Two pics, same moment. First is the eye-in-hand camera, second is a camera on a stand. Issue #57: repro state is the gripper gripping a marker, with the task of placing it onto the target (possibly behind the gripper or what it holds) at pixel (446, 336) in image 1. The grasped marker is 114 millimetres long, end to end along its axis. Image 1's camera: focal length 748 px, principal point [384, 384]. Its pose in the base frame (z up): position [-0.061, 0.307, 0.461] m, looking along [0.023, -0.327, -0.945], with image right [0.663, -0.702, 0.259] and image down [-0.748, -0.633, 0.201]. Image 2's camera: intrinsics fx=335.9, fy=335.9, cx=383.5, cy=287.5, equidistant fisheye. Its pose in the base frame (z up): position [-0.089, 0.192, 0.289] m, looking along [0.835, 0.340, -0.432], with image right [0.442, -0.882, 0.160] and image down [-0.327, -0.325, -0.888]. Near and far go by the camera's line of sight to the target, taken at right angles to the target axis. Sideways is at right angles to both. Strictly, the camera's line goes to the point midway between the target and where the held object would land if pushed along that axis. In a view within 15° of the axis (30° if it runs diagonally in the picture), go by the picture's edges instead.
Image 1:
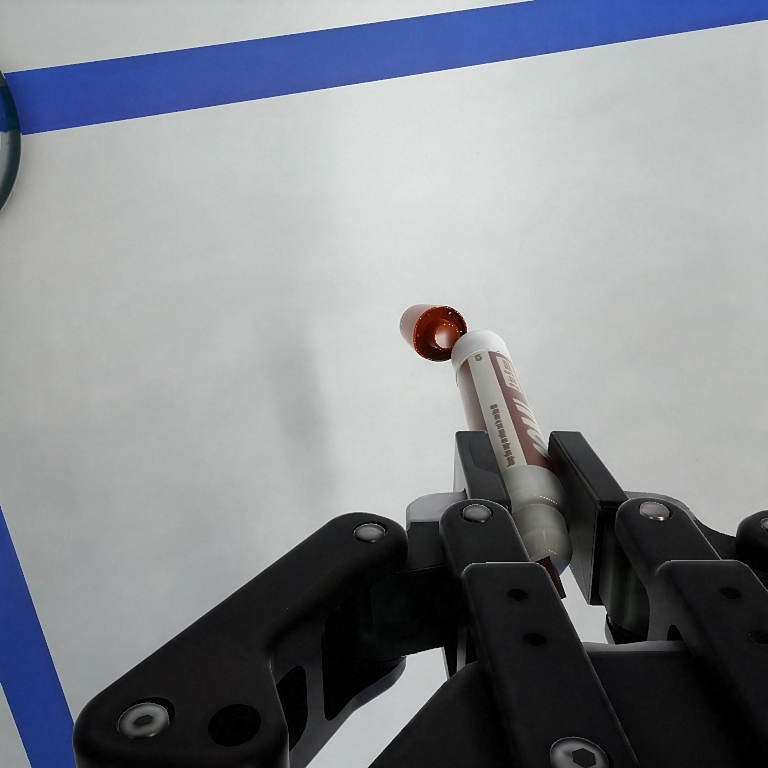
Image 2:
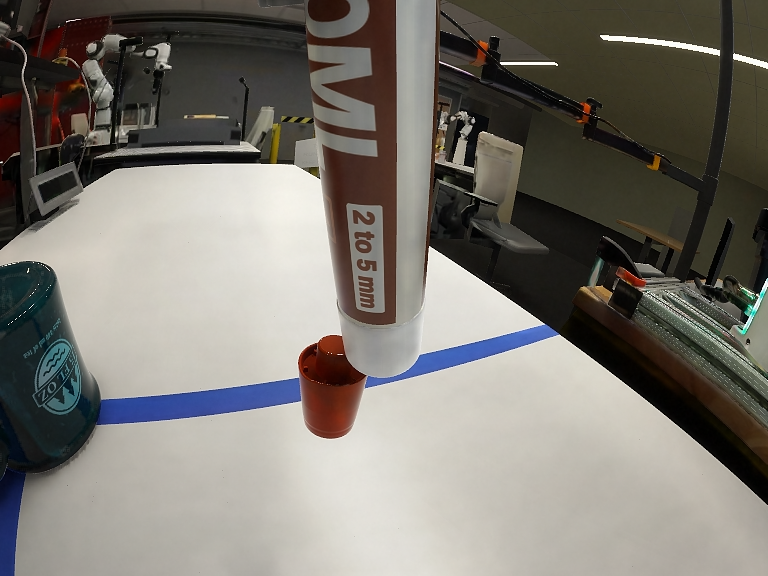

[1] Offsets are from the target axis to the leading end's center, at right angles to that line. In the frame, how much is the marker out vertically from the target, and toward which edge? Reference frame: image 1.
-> 2 mm, toward the bottom edge
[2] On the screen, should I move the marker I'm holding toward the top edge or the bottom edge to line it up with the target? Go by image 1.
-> top
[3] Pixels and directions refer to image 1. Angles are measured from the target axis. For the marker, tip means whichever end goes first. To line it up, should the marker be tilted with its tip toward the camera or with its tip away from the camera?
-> Tilt it 8° with its tip toward the camera.
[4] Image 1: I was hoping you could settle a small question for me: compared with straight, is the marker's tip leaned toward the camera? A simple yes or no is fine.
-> No
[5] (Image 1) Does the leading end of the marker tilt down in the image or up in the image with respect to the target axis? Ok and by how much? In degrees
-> up, 18°
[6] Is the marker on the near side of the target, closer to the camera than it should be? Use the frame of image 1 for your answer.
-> No
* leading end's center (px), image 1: [479, 355]
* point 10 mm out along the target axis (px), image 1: [457, 341]
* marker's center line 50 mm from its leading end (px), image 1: [503, 430]
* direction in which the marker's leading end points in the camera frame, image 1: [-0.01, -0.42, 0.91]
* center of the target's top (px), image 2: [336, 344]
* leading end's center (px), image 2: [382, 346]
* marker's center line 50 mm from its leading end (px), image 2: [375, 123]
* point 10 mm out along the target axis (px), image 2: [339, 309]
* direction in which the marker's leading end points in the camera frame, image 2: [0.02, 0.74, 0.67]
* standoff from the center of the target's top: 3 mm
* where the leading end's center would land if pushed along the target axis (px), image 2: [380, 357]
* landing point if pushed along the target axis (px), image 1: [474, 353]
